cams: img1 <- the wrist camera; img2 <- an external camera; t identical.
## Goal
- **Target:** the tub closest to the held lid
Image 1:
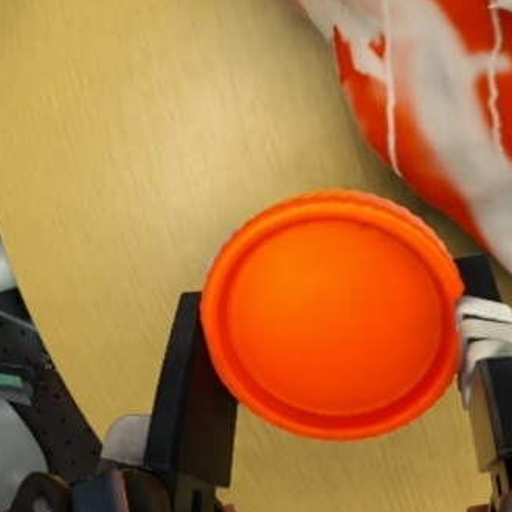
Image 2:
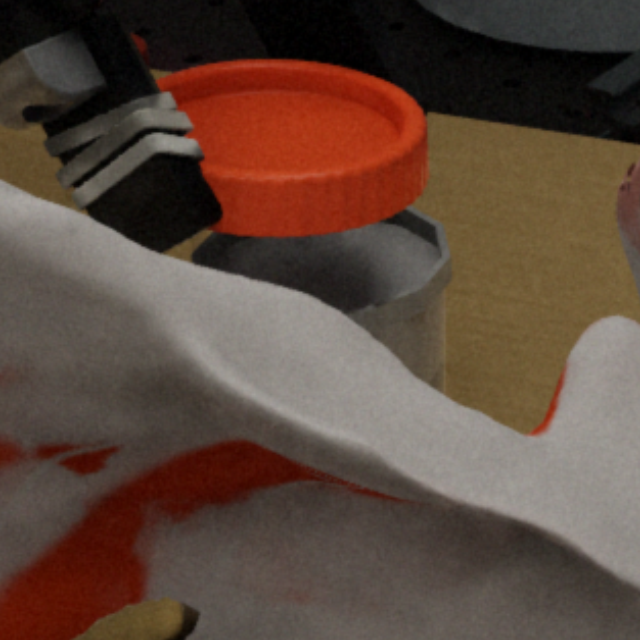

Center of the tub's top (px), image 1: (285, 300)
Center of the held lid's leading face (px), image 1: (335, 315)
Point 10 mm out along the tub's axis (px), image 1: (280, 315)
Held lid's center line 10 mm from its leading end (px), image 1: (329, 336)
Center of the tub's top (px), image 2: (319, 254)
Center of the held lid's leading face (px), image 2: (273, 171)
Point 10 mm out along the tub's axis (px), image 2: (314, 203)
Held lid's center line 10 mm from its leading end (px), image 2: (274, 116)
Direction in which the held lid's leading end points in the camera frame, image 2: [-0.02, 0.90, 0.43]
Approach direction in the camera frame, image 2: [0.09, 0.88, 0.47]
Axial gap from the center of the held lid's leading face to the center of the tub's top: 0.023 m
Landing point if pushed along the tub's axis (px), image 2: (286, 294)
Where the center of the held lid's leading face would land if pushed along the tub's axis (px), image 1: (334, 279)
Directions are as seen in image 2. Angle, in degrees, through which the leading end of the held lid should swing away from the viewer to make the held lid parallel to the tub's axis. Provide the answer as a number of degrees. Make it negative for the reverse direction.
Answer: 2.3
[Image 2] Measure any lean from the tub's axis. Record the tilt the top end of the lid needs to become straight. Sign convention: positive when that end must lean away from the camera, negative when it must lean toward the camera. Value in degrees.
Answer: -2.3°
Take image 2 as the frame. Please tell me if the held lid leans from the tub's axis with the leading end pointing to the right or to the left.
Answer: Left
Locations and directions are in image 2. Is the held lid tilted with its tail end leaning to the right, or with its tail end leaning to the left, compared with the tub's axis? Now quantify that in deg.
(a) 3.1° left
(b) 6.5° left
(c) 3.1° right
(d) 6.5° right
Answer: d
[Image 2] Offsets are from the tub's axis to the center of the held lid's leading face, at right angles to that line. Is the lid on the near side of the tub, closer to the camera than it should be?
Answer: Yes
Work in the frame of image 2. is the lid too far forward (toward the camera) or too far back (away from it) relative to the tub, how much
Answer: too far forward, 13 mm
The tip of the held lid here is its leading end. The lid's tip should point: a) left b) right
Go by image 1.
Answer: a
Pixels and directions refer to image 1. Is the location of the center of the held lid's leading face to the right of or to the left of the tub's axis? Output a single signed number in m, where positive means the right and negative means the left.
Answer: 0.012
